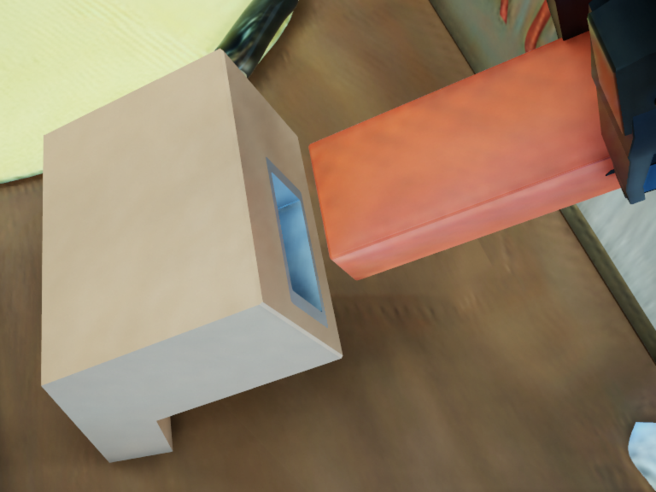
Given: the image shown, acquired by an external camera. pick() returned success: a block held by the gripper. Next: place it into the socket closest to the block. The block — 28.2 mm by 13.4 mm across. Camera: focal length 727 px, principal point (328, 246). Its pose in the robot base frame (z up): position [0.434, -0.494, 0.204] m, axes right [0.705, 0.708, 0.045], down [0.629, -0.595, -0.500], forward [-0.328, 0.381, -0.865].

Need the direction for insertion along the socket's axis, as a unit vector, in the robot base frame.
[-0.50, -0.74, -0.45]
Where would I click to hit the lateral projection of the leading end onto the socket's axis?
(340, 224)
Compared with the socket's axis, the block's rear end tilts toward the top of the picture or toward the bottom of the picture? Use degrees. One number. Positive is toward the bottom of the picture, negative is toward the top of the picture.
1
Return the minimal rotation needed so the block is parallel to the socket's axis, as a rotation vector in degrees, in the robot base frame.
[-1, 0, 1]
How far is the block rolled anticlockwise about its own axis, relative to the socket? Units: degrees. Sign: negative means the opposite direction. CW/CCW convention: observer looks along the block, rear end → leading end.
1
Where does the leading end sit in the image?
(331, 212)
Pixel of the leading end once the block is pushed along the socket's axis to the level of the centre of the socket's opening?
(287, 230)
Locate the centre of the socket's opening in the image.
(296, 241)
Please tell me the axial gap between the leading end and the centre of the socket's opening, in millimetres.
11 mm
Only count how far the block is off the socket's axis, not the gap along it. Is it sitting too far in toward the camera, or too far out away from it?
Too far in toward the camera
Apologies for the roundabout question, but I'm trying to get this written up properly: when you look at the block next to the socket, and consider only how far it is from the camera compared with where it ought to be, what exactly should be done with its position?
Move it farther from the camera
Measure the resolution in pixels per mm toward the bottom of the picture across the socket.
4.5
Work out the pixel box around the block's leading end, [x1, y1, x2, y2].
[307, 144, 355, 282]
